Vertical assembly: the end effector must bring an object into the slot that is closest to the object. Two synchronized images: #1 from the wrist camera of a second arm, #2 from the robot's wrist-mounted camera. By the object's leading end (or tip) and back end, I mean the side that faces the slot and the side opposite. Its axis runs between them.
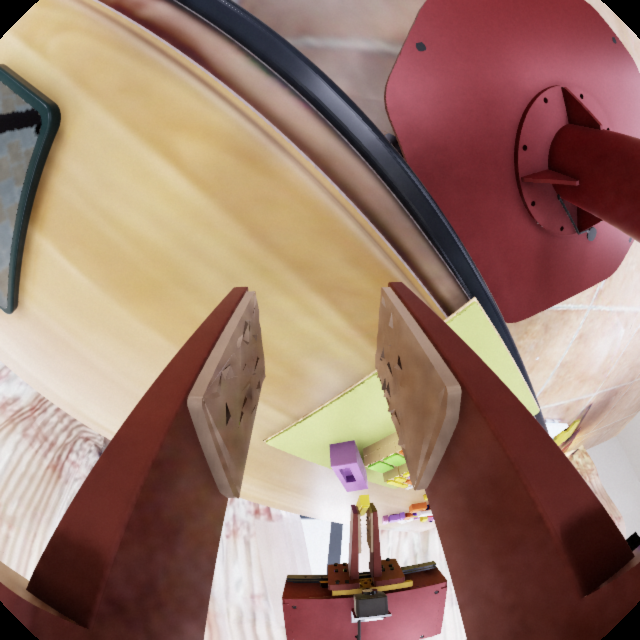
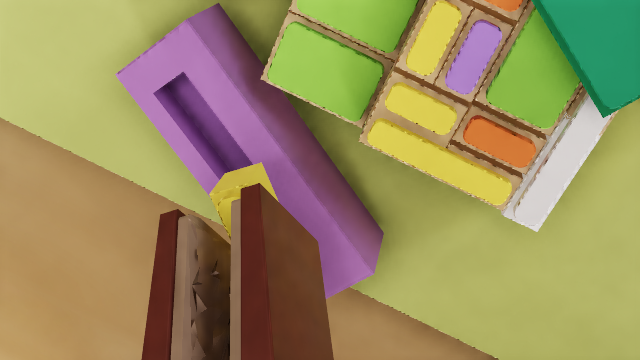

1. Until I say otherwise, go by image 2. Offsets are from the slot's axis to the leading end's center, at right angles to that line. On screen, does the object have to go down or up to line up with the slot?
Up
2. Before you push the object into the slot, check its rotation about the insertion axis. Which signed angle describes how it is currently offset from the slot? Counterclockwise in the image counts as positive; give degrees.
-15°
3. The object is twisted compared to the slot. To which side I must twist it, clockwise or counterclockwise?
Counterclockwise
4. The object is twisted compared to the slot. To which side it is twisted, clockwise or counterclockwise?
Clockwise
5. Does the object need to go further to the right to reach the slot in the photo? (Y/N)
N
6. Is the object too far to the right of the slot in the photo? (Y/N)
Y
